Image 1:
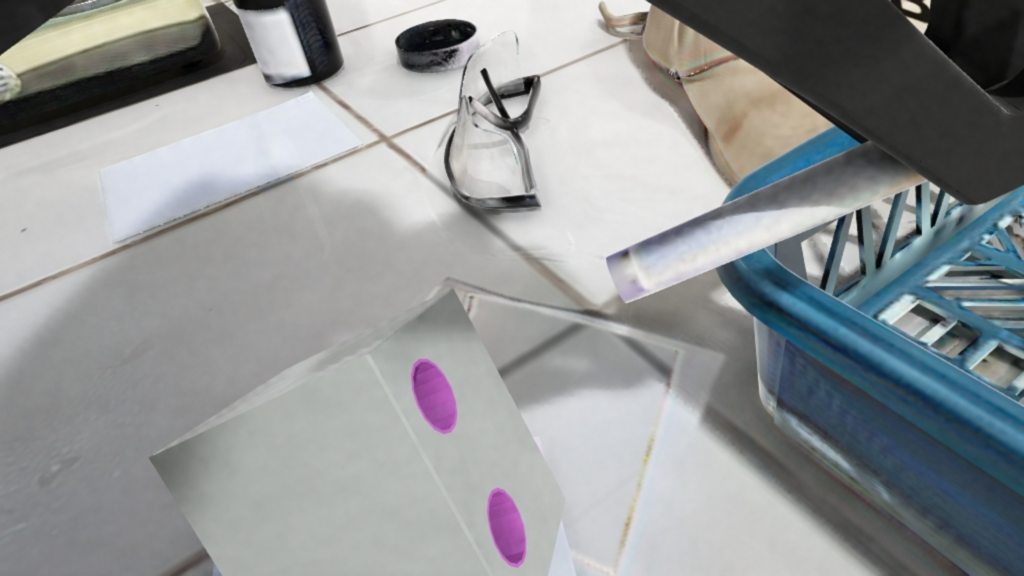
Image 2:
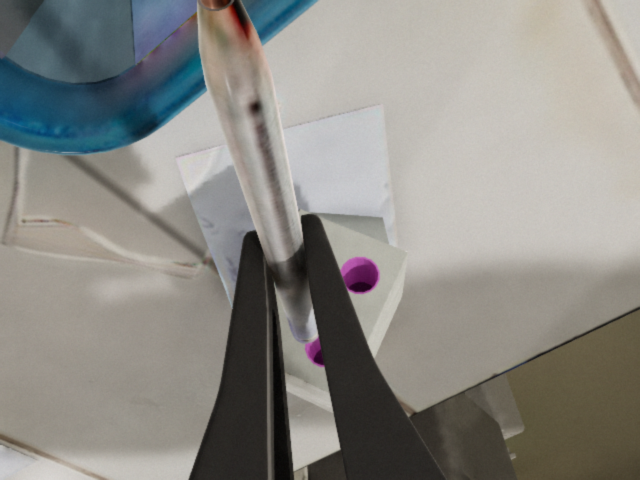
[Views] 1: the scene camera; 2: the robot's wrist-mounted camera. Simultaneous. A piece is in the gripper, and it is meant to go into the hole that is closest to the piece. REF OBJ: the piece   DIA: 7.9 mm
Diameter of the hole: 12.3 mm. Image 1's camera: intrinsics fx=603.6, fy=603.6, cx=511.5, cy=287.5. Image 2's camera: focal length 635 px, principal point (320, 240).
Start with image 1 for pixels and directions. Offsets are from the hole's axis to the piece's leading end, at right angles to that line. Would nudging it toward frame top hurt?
Yes
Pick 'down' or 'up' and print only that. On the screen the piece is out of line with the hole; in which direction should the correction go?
down
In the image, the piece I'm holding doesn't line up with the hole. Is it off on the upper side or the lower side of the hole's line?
upper
